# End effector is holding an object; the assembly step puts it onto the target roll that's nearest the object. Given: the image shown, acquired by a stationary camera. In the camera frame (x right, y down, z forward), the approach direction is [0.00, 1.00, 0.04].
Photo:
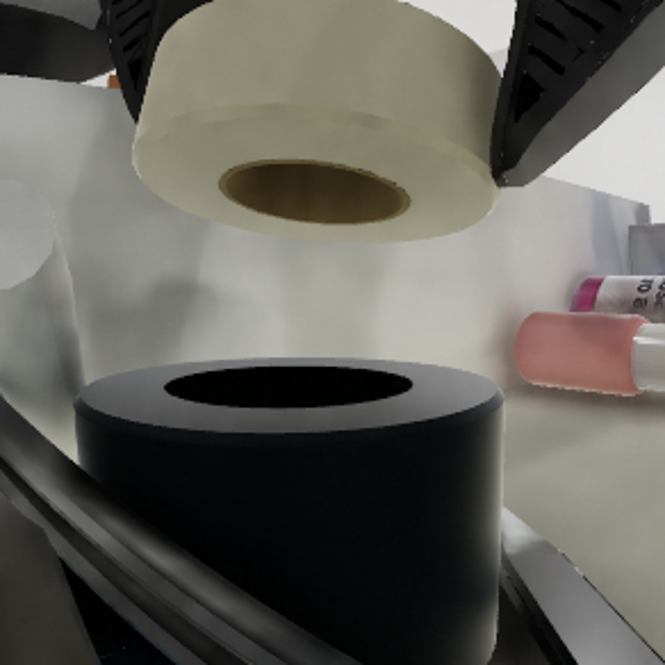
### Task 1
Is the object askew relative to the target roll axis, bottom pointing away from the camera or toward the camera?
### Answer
Toward
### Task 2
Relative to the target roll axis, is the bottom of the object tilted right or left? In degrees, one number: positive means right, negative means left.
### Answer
-6
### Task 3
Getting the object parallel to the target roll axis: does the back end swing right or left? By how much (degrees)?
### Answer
6° left
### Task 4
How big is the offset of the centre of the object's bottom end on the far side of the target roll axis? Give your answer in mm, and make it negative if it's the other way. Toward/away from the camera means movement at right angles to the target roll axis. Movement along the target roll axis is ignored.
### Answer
+1
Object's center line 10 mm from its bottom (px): (322, 126)
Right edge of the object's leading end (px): (492, 218)
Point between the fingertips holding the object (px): (301, 173)
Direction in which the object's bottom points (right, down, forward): [-0.06, 0.98, -0.17]
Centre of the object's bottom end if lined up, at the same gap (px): (287, 195)
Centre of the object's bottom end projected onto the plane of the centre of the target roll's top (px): (313, 380)
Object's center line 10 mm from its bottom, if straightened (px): (315, 121)
